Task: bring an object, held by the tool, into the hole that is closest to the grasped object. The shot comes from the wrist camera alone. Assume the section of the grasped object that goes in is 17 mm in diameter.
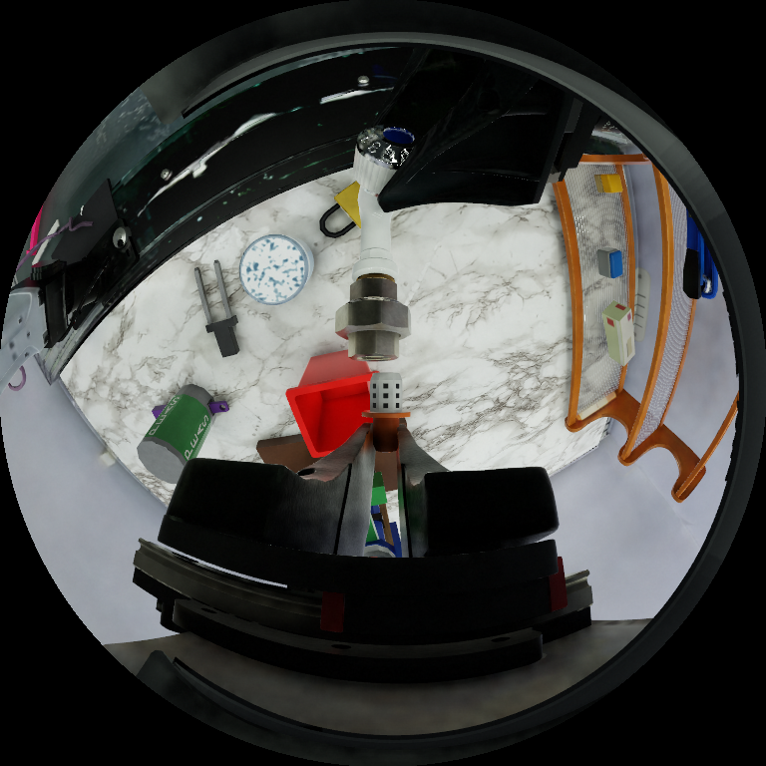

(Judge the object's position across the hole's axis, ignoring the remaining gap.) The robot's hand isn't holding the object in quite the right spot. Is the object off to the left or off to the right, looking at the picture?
It's off to the right.
